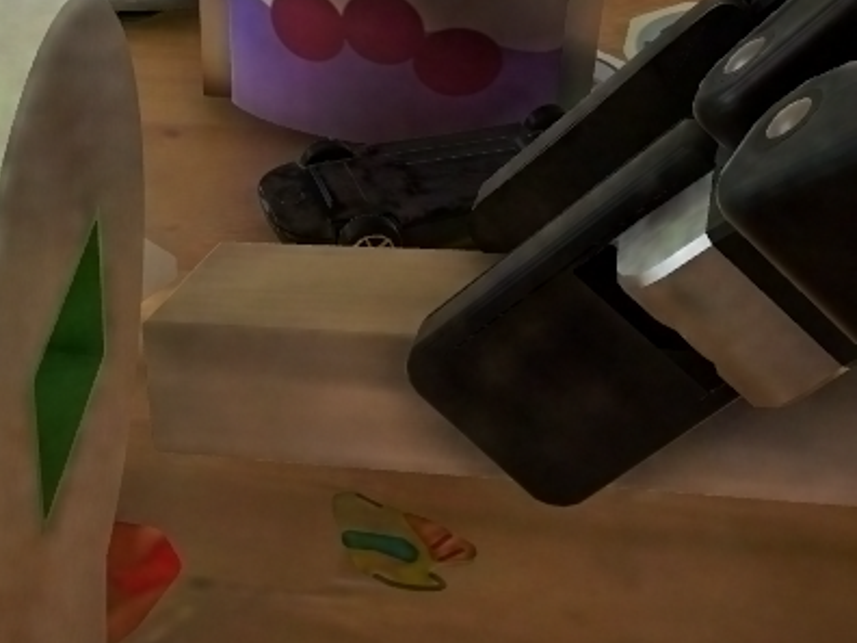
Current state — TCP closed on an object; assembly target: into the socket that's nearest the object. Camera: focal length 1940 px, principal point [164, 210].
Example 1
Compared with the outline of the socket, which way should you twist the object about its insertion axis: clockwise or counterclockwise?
Twist it counterclockwise.
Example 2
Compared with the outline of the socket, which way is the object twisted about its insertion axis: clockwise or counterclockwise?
It's twisted clockwise.
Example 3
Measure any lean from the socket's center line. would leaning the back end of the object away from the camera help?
yes
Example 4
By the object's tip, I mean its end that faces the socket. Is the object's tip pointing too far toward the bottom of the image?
Yes
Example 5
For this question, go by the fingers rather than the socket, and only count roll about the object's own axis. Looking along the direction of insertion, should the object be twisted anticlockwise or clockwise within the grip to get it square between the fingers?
anticlockwise
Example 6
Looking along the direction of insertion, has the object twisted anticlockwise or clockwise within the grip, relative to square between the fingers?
clockwise
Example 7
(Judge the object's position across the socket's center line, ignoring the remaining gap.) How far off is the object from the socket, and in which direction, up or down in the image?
4 mm up
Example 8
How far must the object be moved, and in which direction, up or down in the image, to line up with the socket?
4 mm down
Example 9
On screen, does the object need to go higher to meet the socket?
No
